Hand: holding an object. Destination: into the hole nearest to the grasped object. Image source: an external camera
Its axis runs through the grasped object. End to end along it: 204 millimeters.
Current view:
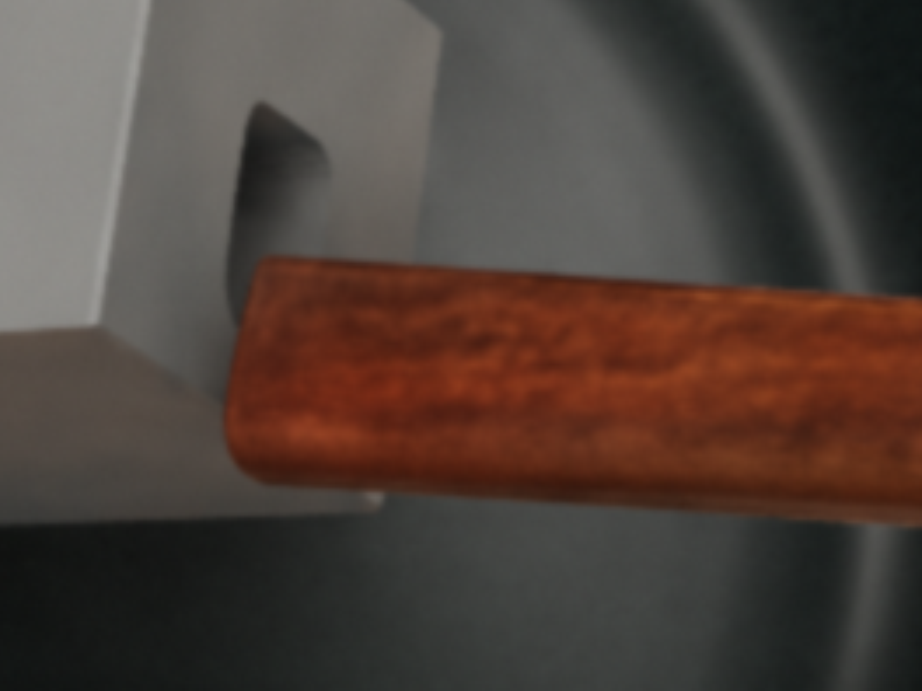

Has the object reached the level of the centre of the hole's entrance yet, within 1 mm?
no
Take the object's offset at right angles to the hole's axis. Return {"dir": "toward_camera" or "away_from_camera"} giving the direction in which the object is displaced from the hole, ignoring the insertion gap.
{"dir": "toward_camera"}
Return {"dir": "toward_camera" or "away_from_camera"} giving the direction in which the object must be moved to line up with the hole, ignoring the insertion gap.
{"dir": "away_from_camera"}
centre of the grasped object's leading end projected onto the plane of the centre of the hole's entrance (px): (204,375)
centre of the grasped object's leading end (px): (260,372)
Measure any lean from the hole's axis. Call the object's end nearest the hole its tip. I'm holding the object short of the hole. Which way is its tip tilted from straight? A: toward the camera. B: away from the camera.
B
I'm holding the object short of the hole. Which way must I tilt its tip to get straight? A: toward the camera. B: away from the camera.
A
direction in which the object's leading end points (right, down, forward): [-0.81, 0.02, 0.58]
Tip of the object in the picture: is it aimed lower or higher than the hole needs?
higher
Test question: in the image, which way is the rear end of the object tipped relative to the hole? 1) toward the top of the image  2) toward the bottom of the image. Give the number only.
2
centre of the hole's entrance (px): (277,236)
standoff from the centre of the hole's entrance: 5.2 mm
